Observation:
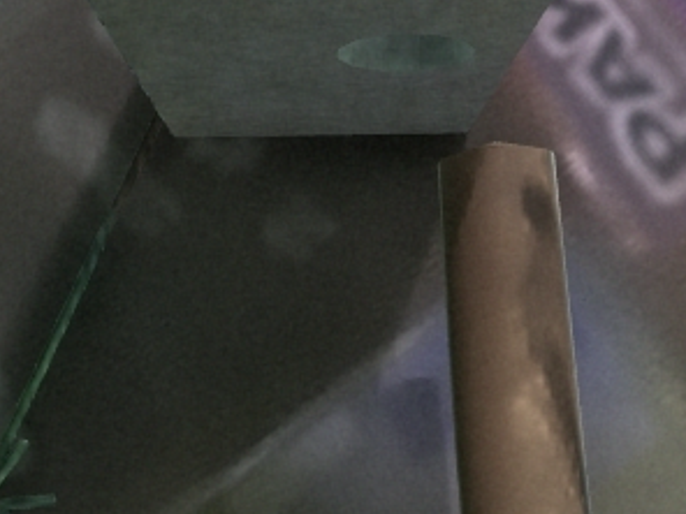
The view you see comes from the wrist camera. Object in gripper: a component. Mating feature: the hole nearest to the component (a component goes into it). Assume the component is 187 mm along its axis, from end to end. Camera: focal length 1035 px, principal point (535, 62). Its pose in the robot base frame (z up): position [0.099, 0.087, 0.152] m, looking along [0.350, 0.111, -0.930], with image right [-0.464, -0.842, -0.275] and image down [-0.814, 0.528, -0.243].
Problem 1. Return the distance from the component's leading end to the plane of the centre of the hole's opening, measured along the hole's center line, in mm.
9
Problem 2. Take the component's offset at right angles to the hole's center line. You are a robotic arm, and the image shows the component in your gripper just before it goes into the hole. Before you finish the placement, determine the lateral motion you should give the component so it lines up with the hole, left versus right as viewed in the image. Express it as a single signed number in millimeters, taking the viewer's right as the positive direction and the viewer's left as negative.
-10 mm
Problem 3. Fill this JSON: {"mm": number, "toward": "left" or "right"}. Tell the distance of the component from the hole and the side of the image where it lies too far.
{"mm": 10, "toward": "right"}
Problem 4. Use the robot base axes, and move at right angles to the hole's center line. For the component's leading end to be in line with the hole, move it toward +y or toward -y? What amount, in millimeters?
6 mm +y
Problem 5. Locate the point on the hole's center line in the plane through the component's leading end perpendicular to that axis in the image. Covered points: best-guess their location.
(408, 130)
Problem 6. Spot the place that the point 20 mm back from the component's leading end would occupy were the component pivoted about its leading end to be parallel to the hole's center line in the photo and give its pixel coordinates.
(505, 310)
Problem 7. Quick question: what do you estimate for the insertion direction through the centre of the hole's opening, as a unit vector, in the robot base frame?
[0.90, -0.43, 0.00]
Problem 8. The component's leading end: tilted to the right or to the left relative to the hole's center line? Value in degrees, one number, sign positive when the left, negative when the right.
1
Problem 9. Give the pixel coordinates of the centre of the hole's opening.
(406, 54)
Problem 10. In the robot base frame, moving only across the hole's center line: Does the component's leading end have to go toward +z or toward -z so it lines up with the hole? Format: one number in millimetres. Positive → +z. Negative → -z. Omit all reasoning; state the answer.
12
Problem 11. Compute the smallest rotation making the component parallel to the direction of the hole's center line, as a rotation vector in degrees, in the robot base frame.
[0, 0, 0]
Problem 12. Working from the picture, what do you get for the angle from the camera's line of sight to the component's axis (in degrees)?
79
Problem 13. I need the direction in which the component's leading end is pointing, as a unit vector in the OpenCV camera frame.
[-0.07, -0.96, 0.27]
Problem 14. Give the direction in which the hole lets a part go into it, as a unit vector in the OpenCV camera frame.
[-0.06, -0.96, 0.27]
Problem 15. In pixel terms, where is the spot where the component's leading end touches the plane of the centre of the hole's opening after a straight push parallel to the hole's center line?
(493, 70)
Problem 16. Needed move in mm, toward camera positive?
9 mm
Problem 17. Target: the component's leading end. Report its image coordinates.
(497, 141)
